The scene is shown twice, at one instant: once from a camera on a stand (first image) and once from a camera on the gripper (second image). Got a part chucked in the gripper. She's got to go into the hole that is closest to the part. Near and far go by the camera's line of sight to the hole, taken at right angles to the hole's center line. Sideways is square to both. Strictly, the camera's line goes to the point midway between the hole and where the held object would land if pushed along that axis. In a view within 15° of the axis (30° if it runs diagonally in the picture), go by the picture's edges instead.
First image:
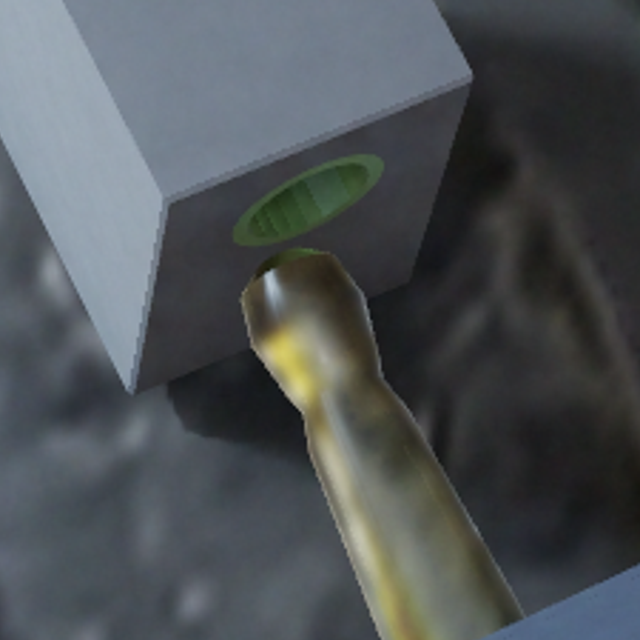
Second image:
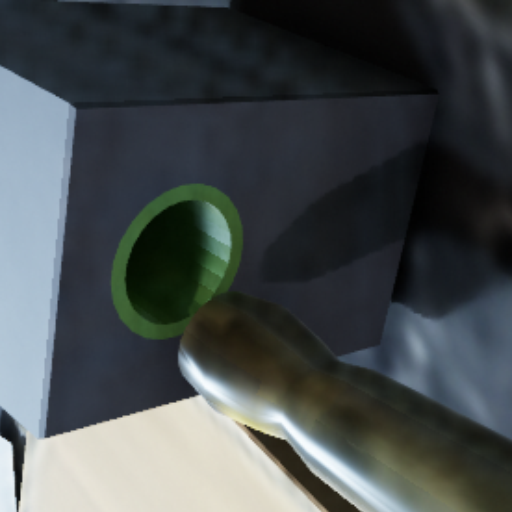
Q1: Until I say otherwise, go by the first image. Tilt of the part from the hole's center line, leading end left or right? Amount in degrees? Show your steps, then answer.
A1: Leading end at (280, 259)
30 mm back along its center line: (414, 556)
If it were straight, that would be at (429, 546)
The difference has a component of 17.7 px left
At about 11.36 px/mm, that's 17.7 / 11.36 = 1.6 mm
Its back end leans asin(1.6 / 30) = 3° that way, so its leading end points right
Answer: Right, 3°
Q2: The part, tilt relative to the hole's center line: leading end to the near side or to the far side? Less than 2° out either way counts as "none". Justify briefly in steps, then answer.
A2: If it were straight, the part would be seen about 71° from end-on
It's seen about 74° from end-on
Its back end leans 74 - 71 = 3° to the far side, so its leading end points to the near side
Answer: Near side
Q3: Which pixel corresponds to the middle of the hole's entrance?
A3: (308, 201)
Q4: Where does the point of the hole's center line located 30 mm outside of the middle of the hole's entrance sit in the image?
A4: (456, 484)
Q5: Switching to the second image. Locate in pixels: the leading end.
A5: (203, 328)
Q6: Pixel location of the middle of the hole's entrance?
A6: (179, 263)
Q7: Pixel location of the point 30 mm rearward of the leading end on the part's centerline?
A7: (464, 501)
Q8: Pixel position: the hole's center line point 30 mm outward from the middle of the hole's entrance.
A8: (425, 417)
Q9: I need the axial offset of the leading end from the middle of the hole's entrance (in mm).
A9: 4.1 mm
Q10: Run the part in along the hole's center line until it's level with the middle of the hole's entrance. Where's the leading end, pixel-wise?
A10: (175, 310)
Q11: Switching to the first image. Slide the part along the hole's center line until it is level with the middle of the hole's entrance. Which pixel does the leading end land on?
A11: (260, 221)
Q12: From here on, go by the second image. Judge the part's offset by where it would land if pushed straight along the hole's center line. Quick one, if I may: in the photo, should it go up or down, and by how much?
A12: Up, 3.8 mm
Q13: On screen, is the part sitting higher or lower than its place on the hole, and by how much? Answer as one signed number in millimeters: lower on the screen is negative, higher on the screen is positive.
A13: -3.8 mm
